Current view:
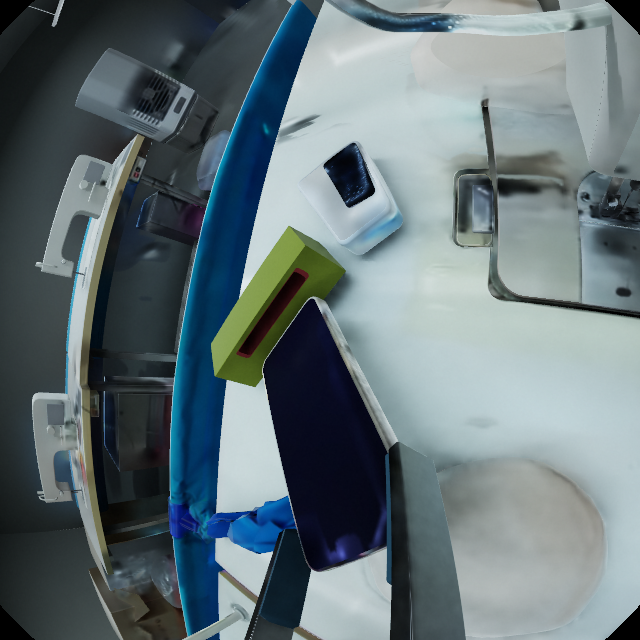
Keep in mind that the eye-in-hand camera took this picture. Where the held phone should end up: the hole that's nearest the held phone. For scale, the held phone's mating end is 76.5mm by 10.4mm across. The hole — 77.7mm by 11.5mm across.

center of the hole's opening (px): [270, 316]
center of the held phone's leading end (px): [289, 332]
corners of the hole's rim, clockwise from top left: [294, 271], [307, 277], [250, 355], [238, 351]
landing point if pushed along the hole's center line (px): [287, 326]
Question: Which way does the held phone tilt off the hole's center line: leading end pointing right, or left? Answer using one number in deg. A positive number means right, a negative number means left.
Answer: 5
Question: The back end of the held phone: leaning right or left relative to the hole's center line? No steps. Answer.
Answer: left
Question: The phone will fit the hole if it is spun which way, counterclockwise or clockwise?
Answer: clockwise
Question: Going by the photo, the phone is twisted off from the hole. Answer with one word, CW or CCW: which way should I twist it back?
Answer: CW
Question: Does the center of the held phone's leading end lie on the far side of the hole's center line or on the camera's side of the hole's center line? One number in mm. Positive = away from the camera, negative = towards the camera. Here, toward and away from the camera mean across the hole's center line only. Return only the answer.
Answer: 14.8
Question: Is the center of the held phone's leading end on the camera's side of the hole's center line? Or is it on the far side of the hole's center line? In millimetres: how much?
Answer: far side, 14.8 mm
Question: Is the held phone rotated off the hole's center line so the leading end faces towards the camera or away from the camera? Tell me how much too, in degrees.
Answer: away, 1°
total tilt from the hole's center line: 5°
